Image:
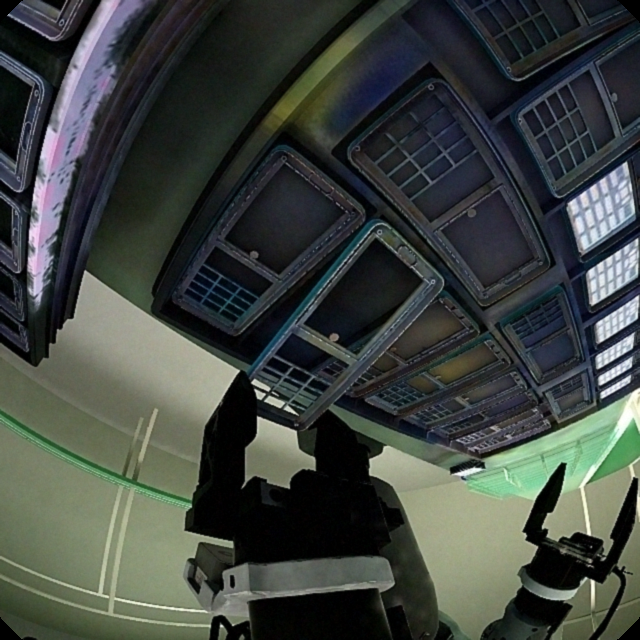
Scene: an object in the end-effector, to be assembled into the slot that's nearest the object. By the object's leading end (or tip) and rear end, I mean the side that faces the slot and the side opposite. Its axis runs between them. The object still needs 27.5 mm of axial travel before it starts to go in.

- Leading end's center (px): (330, 339)
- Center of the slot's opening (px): (332, 315)
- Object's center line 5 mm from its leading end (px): (332, 344)
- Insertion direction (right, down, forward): [0.06, -0.74, 0.67]
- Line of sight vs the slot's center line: 47°
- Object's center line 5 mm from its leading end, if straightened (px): (330, 346)
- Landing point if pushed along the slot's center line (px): (332, 303)
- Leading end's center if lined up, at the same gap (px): (331, 351)

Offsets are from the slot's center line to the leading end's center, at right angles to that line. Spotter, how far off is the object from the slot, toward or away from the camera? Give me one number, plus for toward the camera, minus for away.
+11 mm

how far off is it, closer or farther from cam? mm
closer, 11 mm

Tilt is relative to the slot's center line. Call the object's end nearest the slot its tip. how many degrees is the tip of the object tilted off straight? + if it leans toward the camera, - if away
-18°

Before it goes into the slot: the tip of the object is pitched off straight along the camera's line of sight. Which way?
Away from the lens

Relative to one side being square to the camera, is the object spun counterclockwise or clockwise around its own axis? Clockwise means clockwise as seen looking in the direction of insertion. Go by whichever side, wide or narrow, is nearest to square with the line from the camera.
Counterclockwise

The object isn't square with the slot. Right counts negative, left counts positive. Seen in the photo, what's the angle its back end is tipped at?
-14°

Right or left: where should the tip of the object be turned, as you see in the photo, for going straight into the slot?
right
